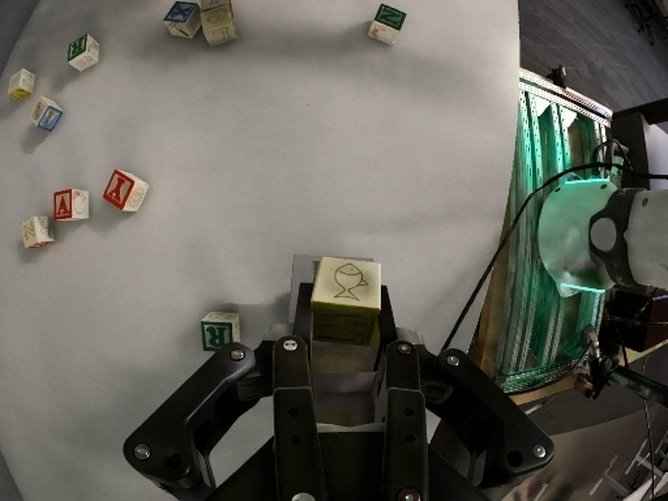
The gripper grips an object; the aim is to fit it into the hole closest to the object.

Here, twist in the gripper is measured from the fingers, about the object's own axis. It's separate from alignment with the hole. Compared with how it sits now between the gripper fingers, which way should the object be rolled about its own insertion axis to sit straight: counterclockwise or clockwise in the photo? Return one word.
counterclockwise

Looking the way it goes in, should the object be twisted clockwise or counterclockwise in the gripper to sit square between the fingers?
It should be twisted counterclockwise in the gripper.

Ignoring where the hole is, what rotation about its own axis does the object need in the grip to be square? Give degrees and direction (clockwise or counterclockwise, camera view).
6° counterclockwise

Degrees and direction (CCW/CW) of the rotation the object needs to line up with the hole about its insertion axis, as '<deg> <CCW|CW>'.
9 CCW

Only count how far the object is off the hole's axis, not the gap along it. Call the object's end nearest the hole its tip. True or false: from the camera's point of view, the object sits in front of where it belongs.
True

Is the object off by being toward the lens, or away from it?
Toward the lens, 9 mm.

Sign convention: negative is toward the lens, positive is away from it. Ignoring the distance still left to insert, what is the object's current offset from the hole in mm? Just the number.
-9

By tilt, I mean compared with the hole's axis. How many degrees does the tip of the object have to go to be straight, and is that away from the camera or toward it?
8°, toward the camera

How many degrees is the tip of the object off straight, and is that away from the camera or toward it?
8°, away from the camera

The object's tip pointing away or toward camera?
away
